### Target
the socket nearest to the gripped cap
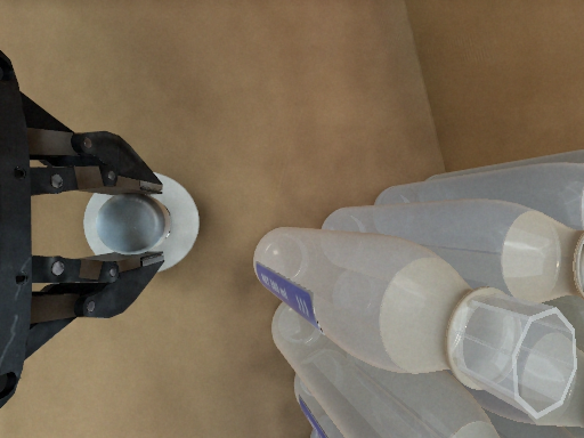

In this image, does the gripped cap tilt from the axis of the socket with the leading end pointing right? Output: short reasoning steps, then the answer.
Leading end at (139, 223)
10 mm back along its center line: (134, 223)
If it were straight, that would be at (136, 223)
The difference has a component of 2.5 px left
At about 2.14 px/mm, that's 2.5 / 2.14 = 1.2 mm
Its rear end leans asin(1.2 / 10) = 7° that way, so its leading end points right
=> yes
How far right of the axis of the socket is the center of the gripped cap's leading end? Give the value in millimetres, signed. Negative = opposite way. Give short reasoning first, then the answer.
Leading end at (139, 223), socket at (145, 222)
Gap along the axis ≈ 34.9 mm
Pushed straight in, it lands at (146, 222)
Its miss has a component of 1.3 px right
Scale that way ≈ 1.66 px/mm
Offset = 1.3 / 1.66 = 0.8 mm
=> 0.8
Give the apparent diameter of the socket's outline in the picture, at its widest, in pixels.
56
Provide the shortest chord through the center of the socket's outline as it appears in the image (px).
50
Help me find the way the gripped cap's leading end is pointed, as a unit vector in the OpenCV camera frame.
[-0.25, 0.00, 0.97]
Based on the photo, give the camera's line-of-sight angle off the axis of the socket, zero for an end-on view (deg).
6
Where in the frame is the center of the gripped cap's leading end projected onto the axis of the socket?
(137, 223)
